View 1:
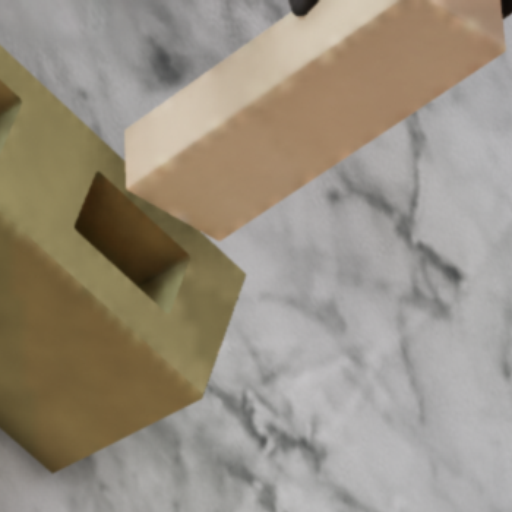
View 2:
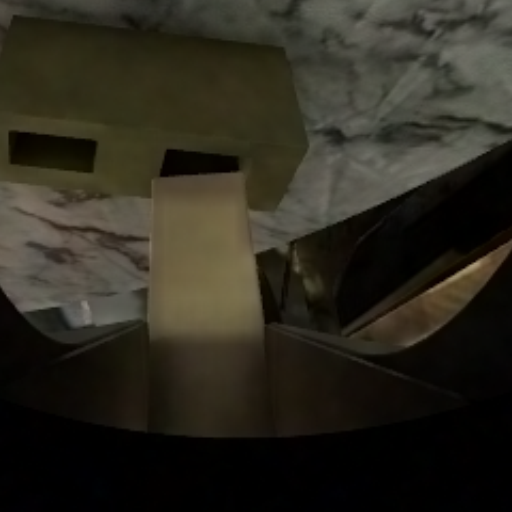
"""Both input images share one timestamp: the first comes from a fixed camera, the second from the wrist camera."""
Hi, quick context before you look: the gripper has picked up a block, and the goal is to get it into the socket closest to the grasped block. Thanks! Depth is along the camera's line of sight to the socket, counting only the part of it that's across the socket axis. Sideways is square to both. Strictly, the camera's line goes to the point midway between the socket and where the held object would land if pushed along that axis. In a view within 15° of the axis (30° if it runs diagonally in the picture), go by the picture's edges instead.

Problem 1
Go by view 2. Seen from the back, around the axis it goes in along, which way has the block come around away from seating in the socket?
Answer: Counterclockwise

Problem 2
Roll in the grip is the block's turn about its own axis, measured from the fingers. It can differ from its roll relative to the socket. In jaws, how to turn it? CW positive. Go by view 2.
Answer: +5°

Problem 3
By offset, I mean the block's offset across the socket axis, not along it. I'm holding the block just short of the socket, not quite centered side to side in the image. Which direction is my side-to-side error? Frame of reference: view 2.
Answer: Leftward.

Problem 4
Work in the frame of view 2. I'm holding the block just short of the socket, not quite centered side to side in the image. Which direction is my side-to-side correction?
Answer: Rightward.

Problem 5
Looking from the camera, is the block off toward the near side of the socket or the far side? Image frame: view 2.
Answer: Near side

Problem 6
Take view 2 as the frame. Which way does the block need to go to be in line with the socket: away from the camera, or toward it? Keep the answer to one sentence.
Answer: It needs to go away from the camera.

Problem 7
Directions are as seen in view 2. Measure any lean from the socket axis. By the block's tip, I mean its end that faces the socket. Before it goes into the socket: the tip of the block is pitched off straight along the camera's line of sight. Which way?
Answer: Away from the lens

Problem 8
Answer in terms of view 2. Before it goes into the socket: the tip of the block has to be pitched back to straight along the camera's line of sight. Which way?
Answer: Toward the lens

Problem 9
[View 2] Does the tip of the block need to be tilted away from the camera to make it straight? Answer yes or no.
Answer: no
